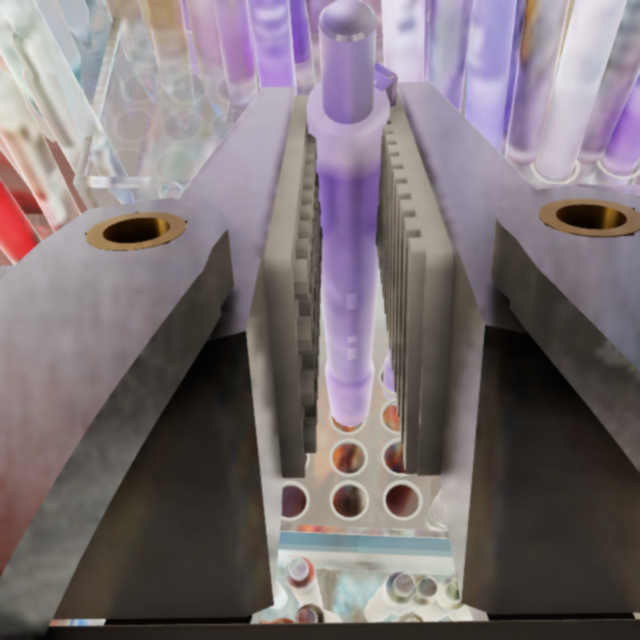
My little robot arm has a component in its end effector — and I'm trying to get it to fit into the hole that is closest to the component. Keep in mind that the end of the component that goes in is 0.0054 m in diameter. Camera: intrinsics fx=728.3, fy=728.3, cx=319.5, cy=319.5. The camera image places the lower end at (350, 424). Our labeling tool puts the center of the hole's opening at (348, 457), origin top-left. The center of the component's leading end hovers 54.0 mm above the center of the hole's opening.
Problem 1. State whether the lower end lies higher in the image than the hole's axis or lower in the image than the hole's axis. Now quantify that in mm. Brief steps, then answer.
Lower end at (350, 424), hole at (348, 457)
Gap along the axis ≈ 54.0 mm
Pushed straight in, it lands at (350, 468)
Its miss has a component of 11.3 px down in the image
Scale that way ≈ 2.81 px/mm
Offset = 11.3 / 2.81 = 4.0 mm
Answer: Lower, 4.0 mm
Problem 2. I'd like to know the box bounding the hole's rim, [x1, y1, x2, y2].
[332, 441, 364, 473]
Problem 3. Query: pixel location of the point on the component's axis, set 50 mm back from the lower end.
(349, 360)
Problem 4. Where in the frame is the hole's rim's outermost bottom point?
(348, 473)
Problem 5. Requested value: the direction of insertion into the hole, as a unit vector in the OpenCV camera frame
[0.04, 0.42, 0.91]
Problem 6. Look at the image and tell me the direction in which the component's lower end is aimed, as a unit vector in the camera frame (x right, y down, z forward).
[0.04, 0.42, 0.91]
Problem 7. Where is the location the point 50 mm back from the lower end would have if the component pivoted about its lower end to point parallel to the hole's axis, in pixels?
(349, 360)
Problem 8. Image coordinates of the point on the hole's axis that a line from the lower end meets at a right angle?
(348, 411)
